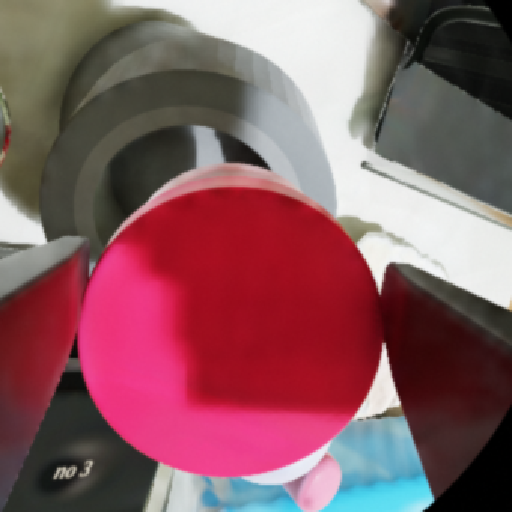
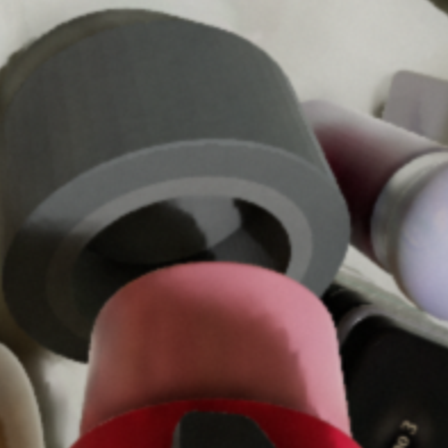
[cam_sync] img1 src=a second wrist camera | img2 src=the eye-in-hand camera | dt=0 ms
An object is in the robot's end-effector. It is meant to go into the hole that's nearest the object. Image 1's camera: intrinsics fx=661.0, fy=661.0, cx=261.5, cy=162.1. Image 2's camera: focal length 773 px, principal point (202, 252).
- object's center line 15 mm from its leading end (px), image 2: (214, 404)
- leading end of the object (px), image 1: (229, 262)
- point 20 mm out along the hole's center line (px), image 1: (183, 251)
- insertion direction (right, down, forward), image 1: [-0.03, -0.38, 0.92]
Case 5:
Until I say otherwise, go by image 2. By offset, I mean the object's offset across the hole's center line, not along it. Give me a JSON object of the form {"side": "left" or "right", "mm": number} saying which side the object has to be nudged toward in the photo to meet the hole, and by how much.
{"side": "left", "mm": 3.0}
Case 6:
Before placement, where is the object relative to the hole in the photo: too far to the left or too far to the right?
It's too far to the right.
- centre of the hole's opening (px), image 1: (189, 215)
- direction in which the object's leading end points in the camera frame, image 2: [0.01, -0.72, 0.70]
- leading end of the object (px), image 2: (213, 341)
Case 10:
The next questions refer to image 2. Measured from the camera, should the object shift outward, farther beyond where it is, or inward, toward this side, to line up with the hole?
Outward
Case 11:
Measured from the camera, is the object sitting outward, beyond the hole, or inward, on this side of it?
Inward
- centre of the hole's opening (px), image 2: (182, 274)
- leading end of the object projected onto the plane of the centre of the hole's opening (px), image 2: (187, 242)
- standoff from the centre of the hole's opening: 27.1 mm
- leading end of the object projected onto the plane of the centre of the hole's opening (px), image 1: (230, 211)
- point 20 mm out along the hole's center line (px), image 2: (200, 344)
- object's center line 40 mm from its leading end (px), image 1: (232, 330)
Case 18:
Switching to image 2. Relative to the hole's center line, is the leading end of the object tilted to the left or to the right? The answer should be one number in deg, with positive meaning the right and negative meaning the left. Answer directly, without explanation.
11
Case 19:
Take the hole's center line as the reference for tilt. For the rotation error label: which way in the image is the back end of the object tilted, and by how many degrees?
Left, 11°
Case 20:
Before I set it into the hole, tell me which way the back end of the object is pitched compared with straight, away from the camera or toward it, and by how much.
Toward the camera by 6°
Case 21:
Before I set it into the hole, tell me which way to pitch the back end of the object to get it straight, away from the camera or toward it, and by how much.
Away from the camera by 6°
